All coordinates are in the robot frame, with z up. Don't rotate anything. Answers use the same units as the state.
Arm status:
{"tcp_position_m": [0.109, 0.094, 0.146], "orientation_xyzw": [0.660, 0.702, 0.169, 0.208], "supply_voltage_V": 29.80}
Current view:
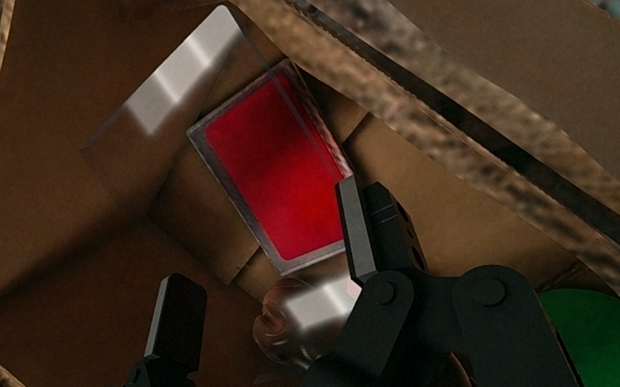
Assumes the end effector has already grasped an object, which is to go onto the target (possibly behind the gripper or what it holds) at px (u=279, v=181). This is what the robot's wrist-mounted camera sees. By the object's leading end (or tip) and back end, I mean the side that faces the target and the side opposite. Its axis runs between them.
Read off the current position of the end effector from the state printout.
[0.109, 0.094, 0.146]
